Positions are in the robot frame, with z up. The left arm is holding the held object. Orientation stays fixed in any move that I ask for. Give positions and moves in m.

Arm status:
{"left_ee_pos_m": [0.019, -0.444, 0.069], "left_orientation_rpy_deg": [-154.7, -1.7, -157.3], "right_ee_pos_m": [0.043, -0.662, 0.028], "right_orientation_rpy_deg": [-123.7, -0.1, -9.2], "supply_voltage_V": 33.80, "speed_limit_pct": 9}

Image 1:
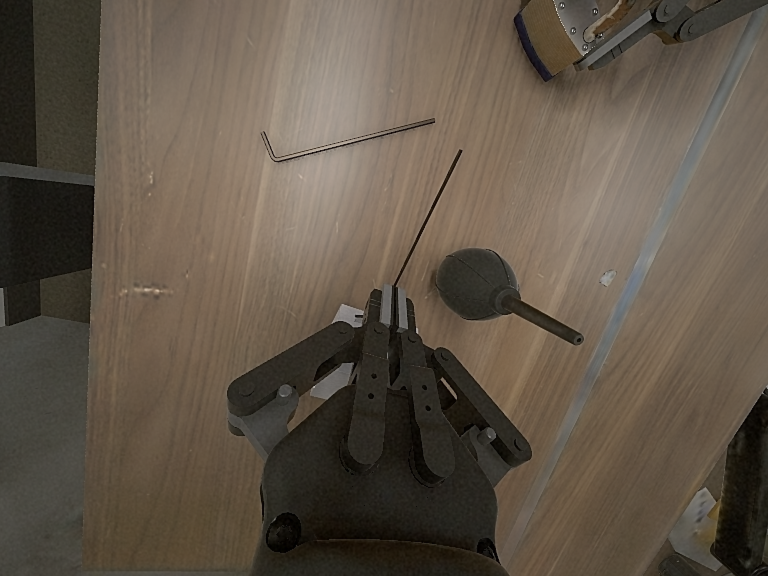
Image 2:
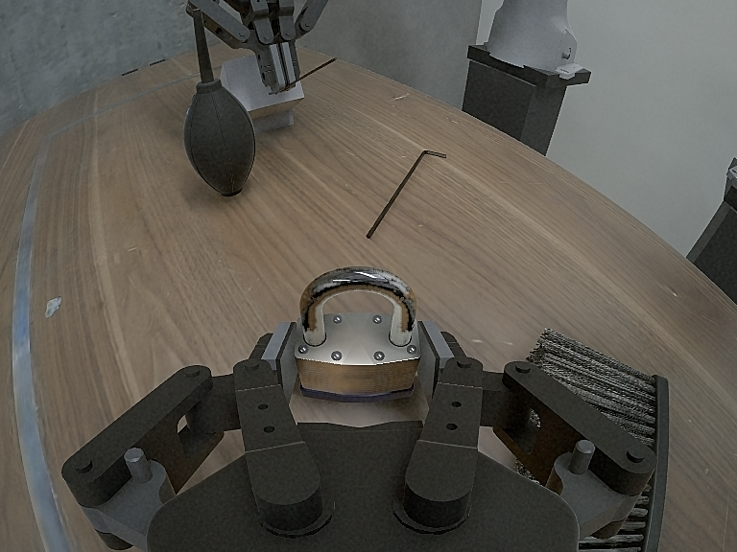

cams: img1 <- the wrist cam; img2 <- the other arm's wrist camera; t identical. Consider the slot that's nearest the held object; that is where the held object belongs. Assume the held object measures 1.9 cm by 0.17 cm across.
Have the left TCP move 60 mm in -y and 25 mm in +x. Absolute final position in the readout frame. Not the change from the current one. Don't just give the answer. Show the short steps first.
Now at [0.019, -0.444, 0.069]
Move by [0.025, -0.060, 0.000]
x: 0.019 + 0.025 = 0.044
y: -0.444 - 0.060 = -0.504
z: 0.069 + 0.000 = 0.069
=> [0.044, -0.504, 0.069]
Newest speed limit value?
9%
